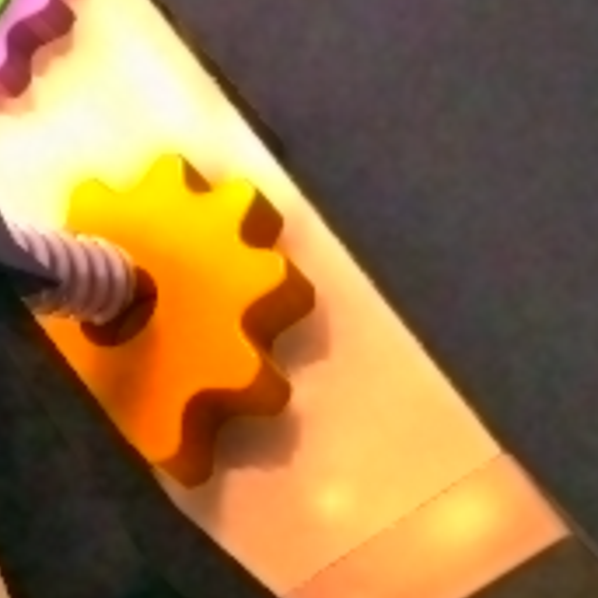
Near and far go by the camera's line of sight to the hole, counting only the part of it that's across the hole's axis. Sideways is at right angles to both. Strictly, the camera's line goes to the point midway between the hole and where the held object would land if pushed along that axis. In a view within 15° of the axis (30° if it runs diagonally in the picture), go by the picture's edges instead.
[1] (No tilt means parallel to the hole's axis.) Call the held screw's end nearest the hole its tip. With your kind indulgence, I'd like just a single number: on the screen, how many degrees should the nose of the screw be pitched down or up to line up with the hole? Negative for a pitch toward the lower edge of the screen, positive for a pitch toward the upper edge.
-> -20°
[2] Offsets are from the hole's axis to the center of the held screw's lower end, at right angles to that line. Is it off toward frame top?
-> Yes
